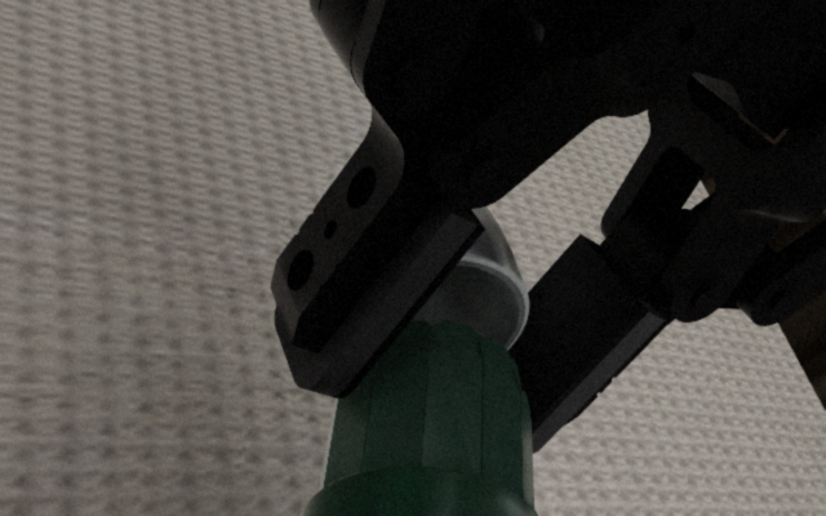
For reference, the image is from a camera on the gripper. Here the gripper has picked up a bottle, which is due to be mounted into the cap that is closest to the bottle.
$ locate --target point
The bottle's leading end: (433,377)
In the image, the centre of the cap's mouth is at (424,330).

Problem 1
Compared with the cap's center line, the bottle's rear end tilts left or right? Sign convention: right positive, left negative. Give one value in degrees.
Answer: -14.1
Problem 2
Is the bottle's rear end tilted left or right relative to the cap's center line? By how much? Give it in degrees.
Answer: left, 14.1 deg
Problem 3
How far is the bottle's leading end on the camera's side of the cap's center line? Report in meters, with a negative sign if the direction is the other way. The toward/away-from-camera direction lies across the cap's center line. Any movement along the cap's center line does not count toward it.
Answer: -0.003
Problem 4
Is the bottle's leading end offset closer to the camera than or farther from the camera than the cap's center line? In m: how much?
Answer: farther, 0.003 m
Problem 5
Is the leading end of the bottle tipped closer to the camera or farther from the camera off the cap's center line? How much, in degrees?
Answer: farther, 8.5 deg
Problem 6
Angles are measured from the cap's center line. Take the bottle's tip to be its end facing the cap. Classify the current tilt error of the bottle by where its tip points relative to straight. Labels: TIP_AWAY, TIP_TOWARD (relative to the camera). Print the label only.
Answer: TIP_AWAY
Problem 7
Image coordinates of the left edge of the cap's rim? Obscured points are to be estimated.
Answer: (329,355)
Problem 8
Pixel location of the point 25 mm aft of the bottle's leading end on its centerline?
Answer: (425,501)
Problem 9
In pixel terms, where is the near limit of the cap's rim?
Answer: (408,269)
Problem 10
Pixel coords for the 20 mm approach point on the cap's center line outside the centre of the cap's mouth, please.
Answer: (450,426)
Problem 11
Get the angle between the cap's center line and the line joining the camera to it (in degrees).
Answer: 53.5 deg
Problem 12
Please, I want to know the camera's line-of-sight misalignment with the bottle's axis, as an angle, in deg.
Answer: 49.5 deg
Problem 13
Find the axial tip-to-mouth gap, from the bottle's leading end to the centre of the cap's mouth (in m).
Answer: 0.008 m
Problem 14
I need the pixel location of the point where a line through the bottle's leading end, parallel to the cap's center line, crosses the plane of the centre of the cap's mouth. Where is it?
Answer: (424,342)
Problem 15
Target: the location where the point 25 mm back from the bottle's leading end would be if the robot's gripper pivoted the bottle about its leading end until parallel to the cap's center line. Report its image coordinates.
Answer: (467,507)
